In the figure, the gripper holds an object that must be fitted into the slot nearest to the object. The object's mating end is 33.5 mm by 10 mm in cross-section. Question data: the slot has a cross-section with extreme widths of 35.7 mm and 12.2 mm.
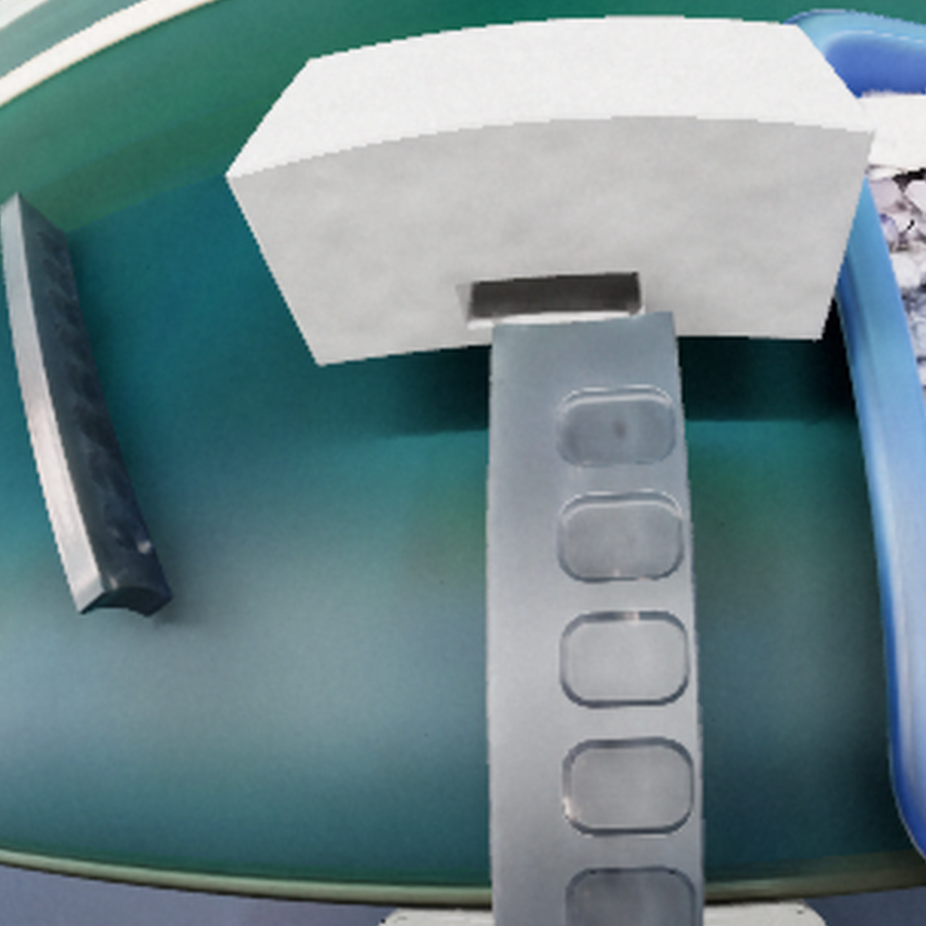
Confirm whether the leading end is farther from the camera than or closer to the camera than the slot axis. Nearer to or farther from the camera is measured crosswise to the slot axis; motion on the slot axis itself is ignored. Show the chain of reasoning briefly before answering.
Leading end at (584, 328), slot at (551, 299)
Gap along the axis ≈ 6.8 mm
Pushed straight in, it lands at (584, 306)
Its miss has a component of 6.9 px farther from the camera
Scale that way ≈ 3.77 px/mm
Offset = 6.9 / 3.77 = 1.8 mm
Final answer: farther
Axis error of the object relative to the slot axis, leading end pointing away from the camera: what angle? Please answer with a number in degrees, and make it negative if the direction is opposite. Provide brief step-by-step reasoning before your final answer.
If it were straight, the object would be seen about 42° from end-on
It's seen about 55° from end-on
Its back end leans 55 - 42 = 13° farther from the camera, so its leading end points closer to the camera
Final answer: -13
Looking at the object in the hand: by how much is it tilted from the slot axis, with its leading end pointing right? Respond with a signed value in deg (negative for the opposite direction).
-1
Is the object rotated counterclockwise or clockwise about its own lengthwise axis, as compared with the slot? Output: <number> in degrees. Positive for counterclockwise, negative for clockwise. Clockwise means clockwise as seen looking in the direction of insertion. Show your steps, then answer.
Across its leading end, its midline runs from (497, 337) to (673, 323)
Matched to the slot, that would run from (496, 334) to (673, 326)
So it's rolled about 4° counterclockwise
Final answer: +4
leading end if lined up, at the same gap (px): (550, 321)
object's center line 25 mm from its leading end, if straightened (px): (586, 426)
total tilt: 13°
